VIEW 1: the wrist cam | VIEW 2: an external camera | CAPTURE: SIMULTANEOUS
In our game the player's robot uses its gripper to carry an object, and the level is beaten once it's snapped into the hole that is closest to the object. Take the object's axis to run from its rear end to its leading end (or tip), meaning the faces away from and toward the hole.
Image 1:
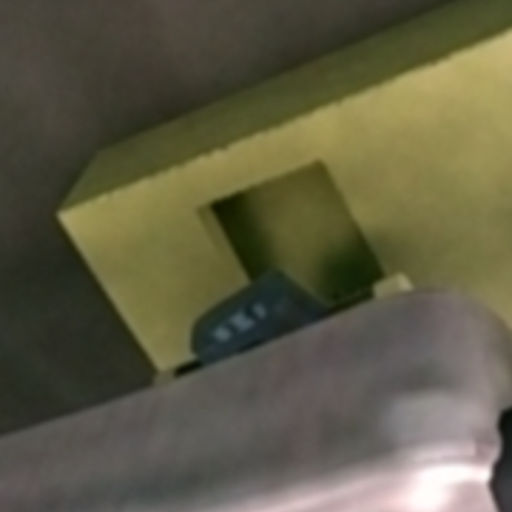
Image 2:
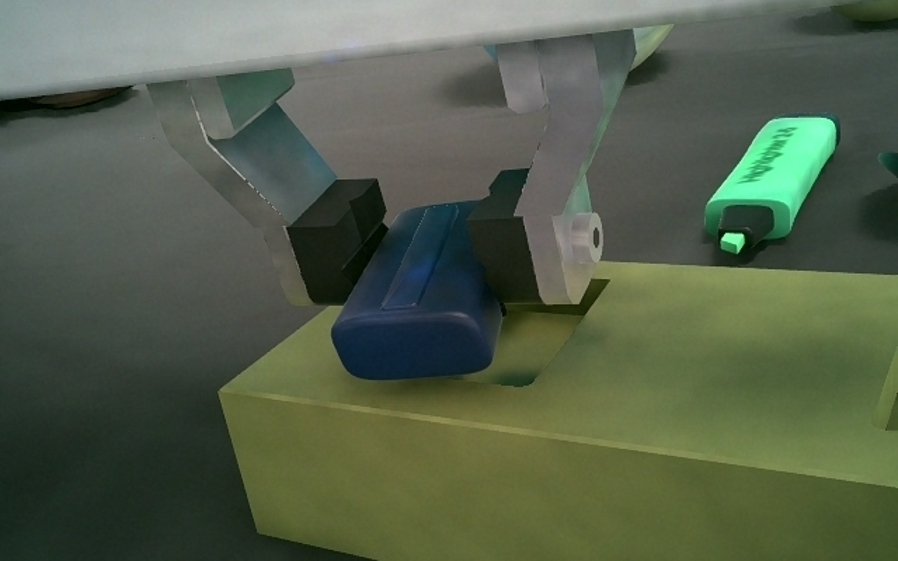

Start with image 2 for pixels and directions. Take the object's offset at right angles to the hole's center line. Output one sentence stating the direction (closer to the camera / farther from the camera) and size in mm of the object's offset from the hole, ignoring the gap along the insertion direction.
The object is 7.0 mm closer to the camera.
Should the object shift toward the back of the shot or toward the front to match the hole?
Toward the back
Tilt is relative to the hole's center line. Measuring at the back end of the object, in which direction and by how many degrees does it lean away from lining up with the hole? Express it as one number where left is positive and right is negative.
+5°
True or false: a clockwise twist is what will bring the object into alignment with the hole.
True
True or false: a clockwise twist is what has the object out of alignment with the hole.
False
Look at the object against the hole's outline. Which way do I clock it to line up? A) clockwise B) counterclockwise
A
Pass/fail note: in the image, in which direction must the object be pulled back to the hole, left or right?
Right
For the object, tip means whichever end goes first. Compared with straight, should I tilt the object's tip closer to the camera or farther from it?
Closer to the camera.
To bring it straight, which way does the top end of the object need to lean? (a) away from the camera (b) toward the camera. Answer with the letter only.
a
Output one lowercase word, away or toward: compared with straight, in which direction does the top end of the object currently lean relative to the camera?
toward
